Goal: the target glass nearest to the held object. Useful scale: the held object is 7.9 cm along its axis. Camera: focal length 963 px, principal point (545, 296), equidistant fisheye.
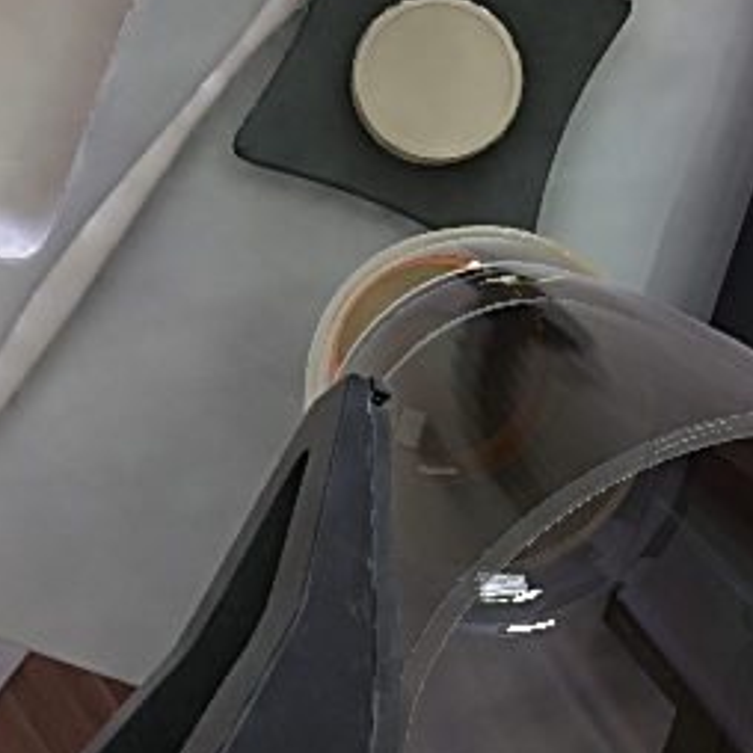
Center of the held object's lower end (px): (495, 432)
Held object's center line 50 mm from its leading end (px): (607, 581)
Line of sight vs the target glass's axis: 14°

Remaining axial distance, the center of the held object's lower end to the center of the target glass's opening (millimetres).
Unclear from nearly end-on: about 21 to 41 mm. A side view would settle it.
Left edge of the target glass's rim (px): (313, 412)
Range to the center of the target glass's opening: 19.2 cm

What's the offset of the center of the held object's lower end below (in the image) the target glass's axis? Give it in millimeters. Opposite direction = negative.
0.6

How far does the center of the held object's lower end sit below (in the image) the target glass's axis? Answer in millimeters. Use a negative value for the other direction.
0.6
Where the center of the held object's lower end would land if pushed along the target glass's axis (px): (474, 410)

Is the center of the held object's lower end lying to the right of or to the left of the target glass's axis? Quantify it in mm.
Left, 2.2 mm

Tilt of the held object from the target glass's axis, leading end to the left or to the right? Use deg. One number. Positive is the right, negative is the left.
-6

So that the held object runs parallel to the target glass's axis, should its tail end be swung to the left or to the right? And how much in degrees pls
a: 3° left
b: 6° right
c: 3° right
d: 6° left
d
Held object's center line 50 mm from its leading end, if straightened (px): (570, 505)

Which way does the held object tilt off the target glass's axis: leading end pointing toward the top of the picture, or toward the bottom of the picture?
Up
